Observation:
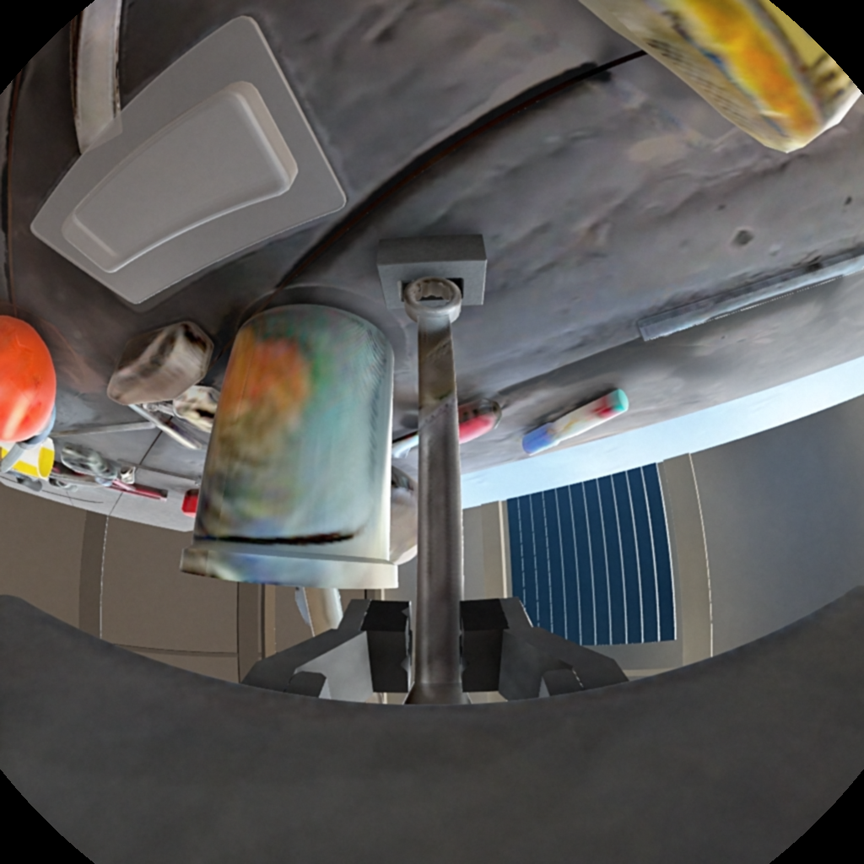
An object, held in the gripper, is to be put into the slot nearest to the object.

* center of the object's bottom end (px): (431, 283)
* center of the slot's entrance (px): (431, 289)
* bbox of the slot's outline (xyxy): [396, 277, 464, 302]
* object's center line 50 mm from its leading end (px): (432, 381)
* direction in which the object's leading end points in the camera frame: [-0.01, -0.88, 0.47]
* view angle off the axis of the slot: 46.4°
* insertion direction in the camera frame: [-0.02, -0.93, 0.37]
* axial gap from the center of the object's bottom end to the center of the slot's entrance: 1.7 mm
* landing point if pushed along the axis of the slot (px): (431, 280)
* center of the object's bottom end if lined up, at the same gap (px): (431, 292)

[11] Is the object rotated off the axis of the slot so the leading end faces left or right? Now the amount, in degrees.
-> right, 0.8°

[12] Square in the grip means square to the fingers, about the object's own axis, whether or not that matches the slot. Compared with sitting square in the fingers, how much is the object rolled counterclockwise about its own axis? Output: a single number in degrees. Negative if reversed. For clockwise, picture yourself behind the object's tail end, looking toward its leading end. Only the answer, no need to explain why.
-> -1.0

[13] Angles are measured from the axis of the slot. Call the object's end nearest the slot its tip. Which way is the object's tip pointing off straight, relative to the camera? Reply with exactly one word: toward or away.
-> away

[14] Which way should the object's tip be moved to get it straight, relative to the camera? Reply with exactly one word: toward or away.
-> toward

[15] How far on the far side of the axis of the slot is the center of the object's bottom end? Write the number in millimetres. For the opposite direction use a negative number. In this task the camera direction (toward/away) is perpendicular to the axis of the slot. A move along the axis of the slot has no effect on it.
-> -5.9

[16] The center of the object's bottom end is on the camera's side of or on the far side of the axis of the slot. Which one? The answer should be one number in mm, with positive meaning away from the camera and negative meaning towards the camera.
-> -5.9
